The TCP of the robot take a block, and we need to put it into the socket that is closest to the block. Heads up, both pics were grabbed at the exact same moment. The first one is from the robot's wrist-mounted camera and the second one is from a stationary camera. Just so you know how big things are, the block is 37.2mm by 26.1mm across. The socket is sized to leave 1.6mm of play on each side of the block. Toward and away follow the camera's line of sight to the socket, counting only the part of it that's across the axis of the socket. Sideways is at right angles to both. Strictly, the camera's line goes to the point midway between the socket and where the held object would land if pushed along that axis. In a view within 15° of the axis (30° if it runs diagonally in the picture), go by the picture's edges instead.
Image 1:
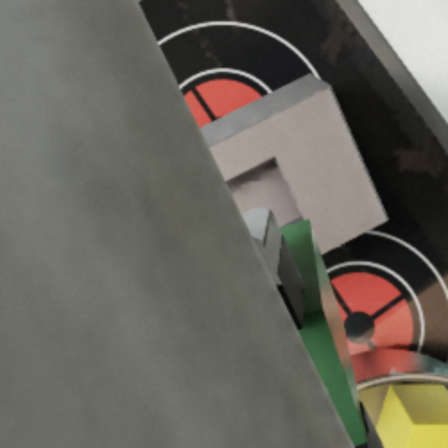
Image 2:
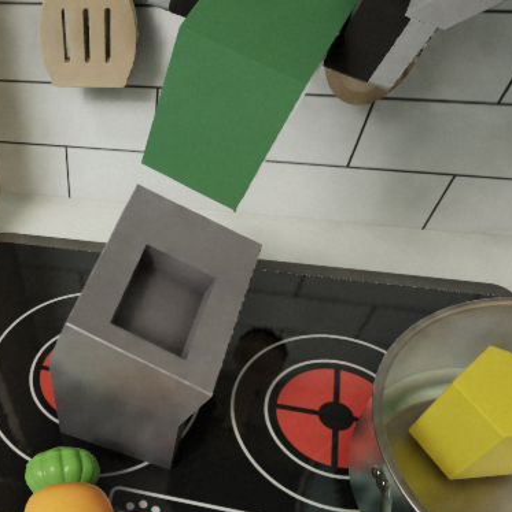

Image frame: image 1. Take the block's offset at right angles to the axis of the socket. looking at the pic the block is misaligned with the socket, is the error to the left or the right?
to the left
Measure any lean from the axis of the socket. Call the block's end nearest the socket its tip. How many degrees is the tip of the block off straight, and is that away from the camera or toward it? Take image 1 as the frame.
5°, away from the camera
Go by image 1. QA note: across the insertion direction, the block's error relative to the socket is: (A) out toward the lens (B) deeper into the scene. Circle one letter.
A
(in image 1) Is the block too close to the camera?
Yes.
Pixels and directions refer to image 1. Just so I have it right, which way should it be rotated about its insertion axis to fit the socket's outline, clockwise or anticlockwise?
Anticlockwise
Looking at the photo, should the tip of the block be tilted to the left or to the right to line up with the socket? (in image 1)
To the left.
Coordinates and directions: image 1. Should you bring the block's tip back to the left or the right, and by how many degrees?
The left, 11°
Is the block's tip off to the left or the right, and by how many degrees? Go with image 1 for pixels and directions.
The right, 11°
